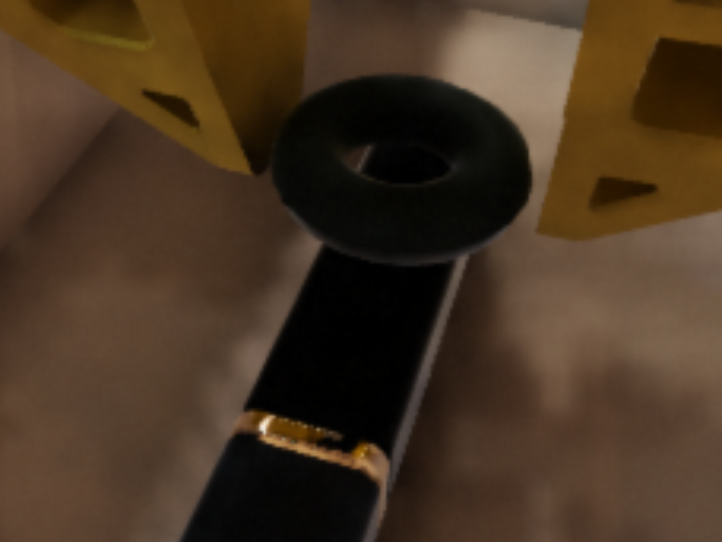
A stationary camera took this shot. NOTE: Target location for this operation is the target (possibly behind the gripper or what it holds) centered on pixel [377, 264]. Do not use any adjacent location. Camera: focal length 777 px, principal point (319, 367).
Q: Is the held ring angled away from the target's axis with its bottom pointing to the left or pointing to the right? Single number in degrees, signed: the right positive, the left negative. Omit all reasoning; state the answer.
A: -2
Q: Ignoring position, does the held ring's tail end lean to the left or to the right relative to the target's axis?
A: right
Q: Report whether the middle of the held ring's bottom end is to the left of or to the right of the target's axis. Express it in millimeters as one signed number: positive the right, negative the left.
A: +1.5
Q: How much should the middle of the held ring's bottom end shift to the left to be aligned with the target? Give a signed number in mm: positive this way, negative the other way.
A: +1.5
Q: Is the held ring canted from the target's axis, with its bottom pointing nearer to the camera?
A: yes
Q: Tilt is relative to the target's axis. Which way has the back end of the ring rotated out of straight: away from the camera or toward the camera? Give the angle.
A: Away from the camera, 5°
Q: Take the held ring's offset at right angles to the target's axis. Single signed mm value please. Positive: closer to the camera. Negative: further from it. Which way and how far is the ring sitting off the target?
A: -6.7
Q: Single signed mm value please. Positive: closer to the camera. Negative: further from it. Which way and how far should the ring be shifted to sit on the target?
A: 6.7
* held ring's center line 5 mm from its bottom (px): (401, 147)
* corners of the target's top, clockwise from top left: (379, 120), (489, 141), (375, 469), (230, 426)
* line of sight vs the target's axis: 43°
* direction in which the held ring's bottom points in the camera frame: [-0.01, 0.65, 0.76]
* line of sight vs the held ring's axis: 54°
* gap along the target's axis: 4.3 mm
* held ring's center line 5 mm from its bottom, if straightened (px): (399, 150)
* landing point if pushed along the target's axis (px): (394, 219)
